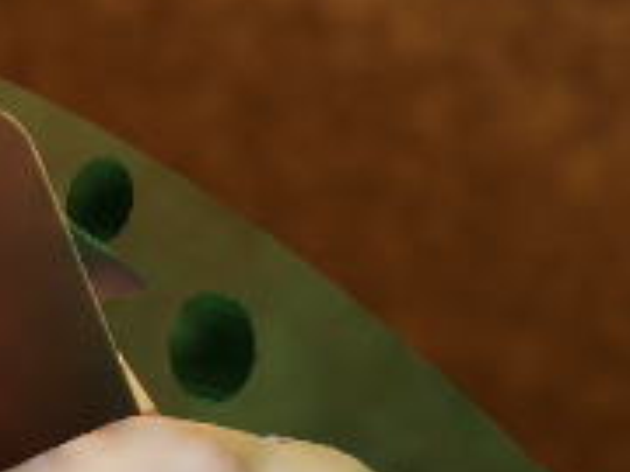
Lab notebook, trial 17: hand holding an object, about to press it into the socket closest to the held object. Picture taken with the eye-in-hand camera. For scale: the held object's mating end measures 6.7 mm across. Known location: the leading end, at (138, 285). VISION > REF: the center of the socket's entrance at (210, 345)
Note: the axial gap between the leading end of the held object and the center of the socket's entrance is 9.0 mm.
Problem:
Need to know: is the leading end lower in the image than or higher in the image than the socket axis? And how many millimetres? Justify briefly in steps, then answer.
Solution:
Leading end at (138, 285), socket at (210, 345)
Gap along the axis ≈ 9.0 mm
Pushed straight in, it lands at (195, 302)
Its miss has a component of 37.1 px toward the top of the picture
Scale that way ≈ 11.25 px/mm
Offset = 37.1 / 11.25 = 3.3 mm
Final answer: 3.3 mm higher
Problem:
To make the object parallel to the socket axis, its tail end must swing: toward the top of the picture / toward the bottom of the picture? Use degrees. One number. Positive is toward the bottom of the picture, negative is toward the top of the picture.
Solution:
0
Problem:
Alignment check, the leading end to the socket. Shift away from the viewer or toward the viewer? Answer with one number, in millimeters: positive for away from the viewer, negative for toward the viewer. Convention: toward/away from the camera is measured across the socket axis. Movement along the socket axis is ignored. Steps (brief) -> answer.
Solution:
Leading end at (138, 285), socket at (210, 345)
Gap along the axis ≈ 9.0 mm
Pushed straight in, it lands at (195, 302)
Its miss has a component of 23.4 px away from the viewer
Scale that way ≈ 8.66 px/mm
Offset = 23.4 / 8.66 = 2.7 mm
Final answer: -2.7
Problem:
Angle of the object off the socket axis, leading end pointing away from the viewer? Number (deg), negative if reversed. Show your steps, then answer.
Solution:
If it were straight, the object would be seen about 39° from end-on
It's seen about 32° from end-on
Its tail end leans 39 - 32 = 7° toward the viewer, so its leading end points away from the viewer
Final answer: 7
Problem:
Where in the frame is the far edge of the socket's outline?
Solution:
(169, 333)
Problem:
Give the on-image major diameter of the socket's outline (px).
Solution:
115
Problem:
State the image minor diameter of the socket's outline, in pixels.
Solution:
86
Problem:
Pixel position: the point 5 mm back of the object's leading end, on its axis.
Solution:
(110, 276)
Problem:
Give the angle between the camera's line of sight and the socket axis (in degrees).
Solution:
35
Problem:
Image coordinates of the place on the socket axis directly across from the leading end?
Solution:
(153, 330)
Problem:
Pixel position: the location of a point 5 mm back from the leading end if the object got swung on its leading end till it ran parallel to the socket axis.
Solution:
(104, 274)
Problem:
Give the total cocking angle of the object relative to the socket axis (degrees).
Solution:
7
